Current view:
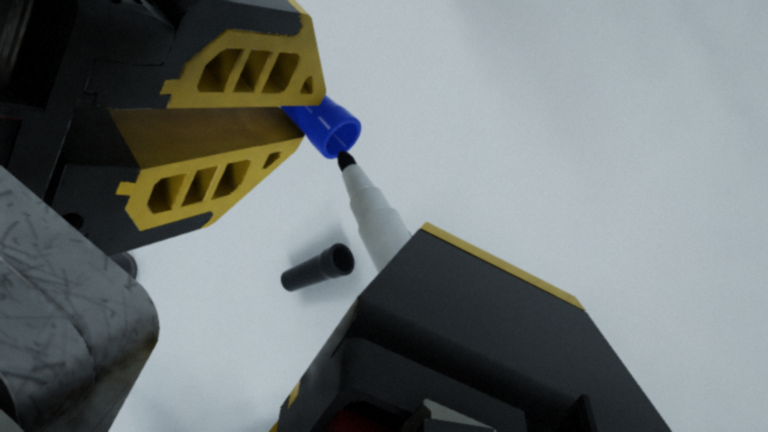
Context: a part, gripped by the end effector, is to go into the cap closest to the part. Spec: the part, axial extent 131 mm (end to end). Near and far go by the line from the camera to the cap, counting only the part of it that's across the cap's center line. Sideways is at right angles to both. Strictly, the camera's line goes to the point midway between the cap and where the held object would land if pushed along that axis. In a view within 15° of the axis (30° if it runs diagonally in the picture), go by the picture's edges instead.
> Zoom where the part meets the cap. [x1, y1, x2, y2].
[250, 70, 430, 250]
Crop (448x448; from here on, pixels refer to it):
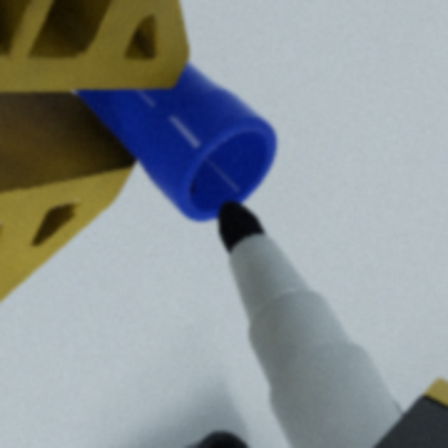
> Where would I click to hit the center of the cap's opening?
(229, 172)
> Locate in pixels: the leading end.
(226, 204)
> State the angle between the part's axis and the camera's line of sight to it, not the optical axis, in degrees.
44 degrees
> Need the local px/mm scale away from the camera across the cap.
4.9
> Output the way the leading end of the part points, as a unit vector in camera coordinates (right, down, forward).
[-0.36, -0.66, 0.66]
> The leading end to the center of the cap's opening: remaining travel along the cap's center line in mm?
2.8 mm
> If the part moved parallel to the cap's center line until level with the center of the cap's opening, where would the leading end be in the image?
(211, 189)
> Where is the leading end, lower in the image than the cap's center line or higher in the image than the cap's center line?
lower
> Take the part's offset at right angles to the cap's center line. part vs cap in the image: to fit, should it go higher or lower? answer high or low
high
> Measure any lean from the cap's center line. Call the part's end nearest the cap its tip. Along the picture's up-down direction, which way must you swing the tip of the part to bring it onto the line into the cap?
Downward
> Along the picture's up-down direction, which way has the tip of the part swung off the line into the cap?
Upward
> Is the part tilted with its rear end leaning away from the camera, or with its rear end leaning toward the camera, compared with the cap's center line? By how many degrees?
toward, 16 degrees
